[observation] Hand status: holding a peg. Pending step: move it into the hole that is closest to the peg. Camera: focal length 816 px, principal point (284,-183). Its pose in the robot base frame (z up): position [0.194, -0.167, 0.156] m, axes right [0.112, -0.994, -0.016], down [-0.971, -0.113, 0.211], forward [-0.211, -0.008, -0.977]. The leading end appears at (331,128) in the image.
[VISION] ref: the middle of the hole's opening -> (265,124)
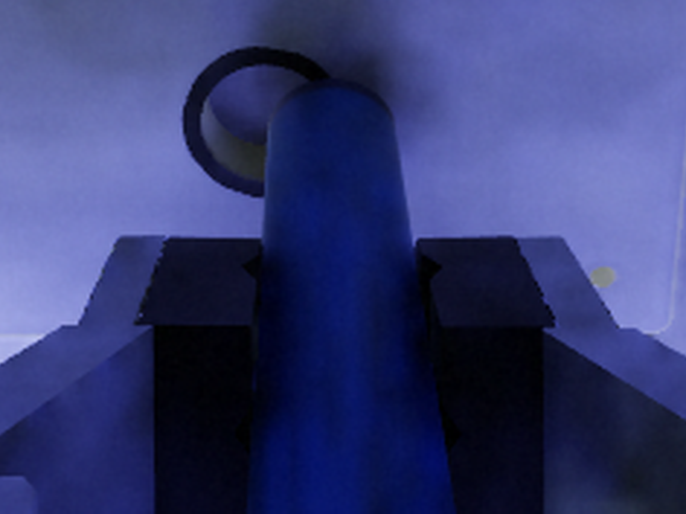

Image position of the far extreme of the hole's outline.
(266,182)
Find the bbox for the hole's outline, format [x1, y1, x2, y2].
[200, 65, 330, 181]
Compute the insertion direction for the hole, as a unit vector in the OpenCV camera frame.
[0.02, -0.21, 0.98]
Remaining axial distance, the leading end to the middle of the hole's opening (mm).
3 mm
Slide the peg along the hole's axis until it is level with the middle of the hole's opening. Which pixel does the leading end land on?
(330,116)
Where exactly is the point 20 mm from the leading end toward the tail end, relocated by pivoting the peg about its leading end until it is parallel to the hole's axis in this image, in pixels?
(339,241)
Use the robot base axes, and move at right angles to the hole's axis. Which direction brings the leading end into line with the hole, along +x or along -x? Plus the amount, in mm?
2 mm -x
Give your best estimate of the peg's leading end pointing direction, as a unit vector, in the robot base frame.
[0.13, 0.01, -0.99]
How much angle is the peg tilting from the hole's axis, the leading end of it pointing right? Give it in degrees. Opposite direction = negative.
0
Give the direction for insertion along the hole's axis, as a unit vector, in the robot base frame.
[0.00, 0.00, -1.00]
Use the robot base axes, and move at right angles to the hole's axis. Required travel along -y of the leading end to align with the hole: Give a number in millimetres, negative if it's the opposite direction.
-8
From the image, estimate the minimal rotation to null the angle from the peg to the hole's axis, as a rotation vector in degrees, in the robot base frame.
[0, 7, 0]
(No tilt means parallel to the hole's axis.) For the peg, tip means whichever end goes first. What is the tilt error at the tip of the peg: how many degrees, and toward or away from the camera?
7° toward the camera
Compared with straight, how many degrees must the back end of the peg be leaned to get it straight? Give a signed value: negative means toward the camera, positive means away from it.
-7°
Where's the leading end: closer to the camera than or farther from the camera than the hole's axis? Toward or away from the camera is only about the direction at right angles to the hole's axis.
Closer
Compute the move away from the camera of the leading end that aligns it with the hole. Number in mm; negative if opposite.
1
